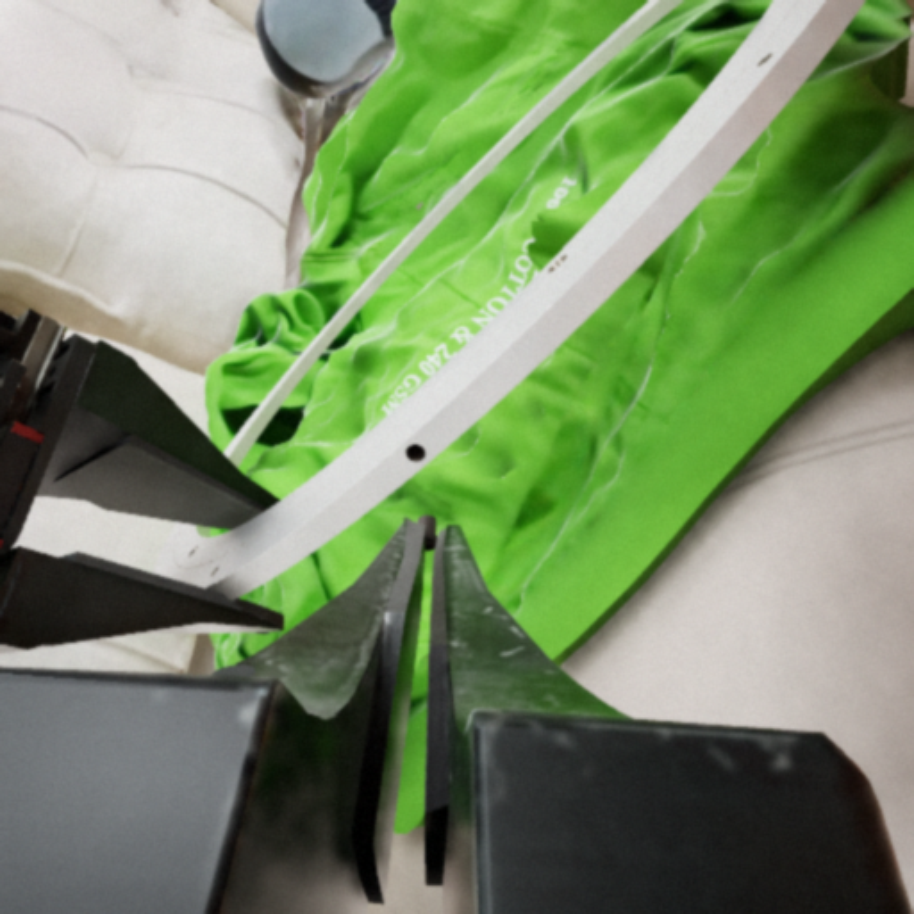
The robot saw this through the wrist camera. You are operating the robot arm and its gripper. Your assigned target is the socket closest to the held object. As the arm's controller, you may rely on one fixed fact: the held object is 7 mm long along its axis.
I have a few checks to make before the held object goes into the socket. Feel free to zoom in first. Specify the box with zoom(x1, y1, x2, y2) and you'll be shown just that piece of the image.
zoom(350, 400, 530, 580)
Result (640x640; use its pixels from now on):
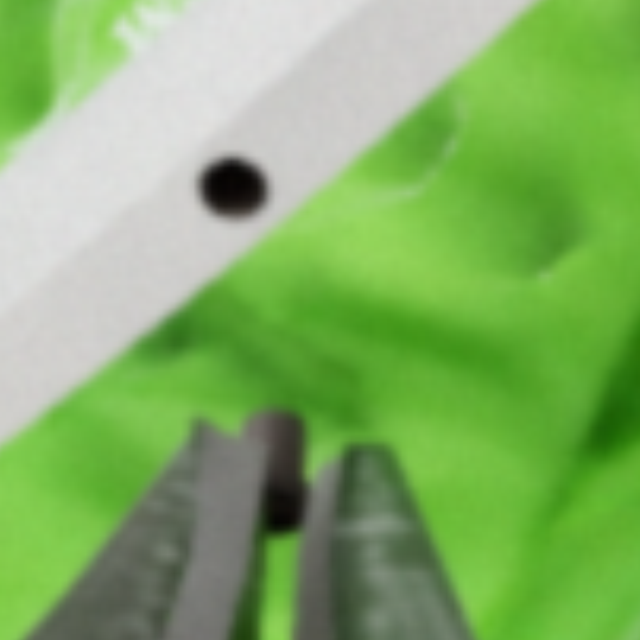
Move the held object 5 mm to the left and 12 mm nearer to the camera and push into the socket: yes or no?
No. Swing the held object's rear end 5° to the left and 9° nearer to the camera, pivoting on its leading end. Then make that move, and slide it straight in.
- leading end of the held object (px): x=274, y=432
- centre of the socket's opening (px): x=233, y=189
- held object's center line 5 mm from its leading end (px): x=272, y=489
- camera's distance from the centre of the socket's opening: 16.0 cm
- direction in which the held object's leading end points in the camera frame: [-0.02, -0.63, 0.77]
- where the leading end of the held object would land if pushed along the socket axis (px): x=284, y=353
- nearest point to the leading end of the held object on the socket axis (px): x=219, y=262
